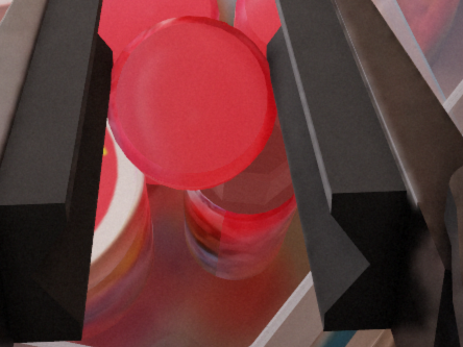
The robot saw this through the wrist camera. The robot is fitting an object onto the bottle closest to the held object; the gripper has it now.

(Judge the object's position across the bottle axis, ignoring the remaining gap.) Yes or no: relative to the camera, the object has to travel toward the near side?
No
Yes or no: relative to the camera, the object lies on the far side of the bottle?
No
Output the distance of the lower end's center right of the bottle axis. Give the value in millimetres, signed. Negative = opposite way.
-12.1
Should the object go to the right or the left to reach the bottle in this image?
The right
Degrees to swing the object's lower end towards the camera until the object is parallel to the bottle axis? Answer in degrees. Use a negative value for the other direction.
14
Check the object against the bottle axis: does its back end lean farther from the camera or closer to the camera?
closer
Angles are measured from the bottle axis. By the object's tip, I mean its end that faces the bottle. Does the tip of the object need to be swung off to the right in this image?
Yes.
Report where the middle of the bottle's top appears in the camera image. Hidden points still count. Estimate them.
[252, 127]
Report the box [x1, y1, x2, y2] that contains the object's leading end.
[114, 37, 268, 190]
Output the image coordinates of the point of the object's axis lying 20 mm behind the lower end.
[191, 95]
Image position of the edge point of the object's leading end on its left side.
[114, 104]
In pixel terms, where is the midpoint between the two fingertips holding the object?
[188, 13]
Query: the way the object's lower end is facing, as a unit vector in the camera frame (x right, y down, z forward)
[0.00, 0.24, 0.97]
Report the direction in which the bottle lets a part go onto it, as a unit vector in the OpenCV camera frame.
[0.00, 0.47, 0.88]
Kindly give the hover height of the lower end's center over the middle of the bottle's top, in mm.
14.8 mm
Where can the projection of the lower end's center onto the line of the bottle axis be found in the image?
[256, 99]
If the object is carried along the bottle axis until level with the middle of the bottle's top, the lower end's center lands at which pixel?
[191, 138]
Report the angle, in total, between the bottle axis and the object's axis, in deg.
14°
